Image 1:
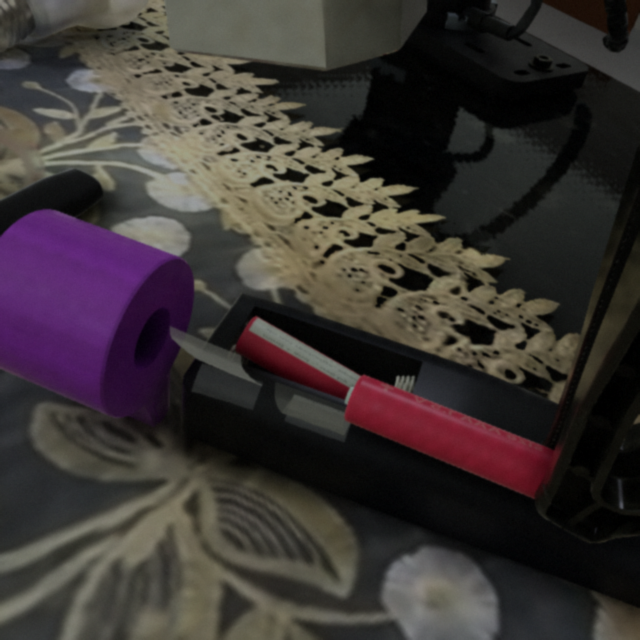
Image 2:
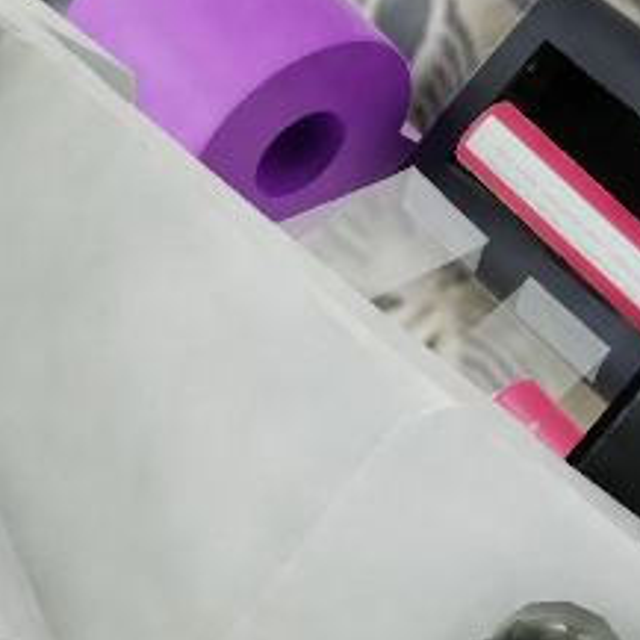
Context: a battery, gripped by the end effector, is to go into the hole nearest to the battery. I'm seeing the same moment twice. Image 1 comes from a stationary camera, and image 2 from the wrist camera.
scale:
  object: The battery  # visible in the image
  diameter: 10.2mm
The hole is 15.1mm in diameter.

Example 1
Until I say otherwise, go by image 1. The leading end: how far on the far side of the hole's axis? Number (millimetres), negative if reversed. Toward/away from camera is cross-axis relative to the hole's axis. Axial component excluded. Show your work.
Image 1: leading end at [347, 394], hole at [152, 338]
Image 2: leading end at [493, 400], hole at [300, 154]
Let g be the gap along the axis, d the offset away from image 1's camera, and s the offset downward in image 1
s ≈ -4.4 mm
In image 1 it looks 40.9 mm out along the axis: 0.93 g + 0.38 d + 0.01 s = 40.9
In image 2 it looks -2.9 mm across the axis (right is positive): 0.82 d - 0.57 s = -2.9
Solving: g = 46.7 mm, d = -6.6 mm
=> -6.6
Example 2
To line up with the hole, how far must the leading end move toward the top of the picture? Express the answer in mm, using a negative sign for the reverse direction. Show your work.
Leading end at [347, 394], hole at [152, 338]
Gap along the axis ≈ 47.0 mm
Pushed straight in, it lands at [149, 316]
Its miss has a component of 19.8 px toward the top of the picture
Scale that way ≈ 4.5 px/mm
Offset = 19.8 / 4.5 = 4.4 mm
=> -4.4
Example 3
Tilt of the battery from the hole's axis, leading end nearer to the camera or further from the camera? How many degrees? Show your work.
If it were straight, the battery would be seen about 83° from end-on
It's seen about 83° from end-on
Its tail end leans 83 - 83 = 0°
=> 0°
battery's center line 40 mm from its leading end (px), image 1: [535, 470]
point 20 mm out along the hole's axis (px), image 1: [231, 370]
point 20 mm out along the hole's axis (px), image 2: [389, 252]
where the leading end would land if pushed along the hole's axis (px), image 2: [265, 147]
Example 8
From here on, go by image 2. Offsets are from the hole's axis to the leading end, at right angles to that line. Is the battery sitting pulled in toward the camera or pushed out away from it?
Pulled in toward the camera, 7.3 mm.
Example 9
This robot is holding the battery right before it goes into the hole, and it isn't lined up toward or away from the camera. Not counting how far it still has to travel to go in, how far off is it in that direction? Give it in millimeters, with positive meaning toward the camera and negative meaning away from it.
+7.3 mm
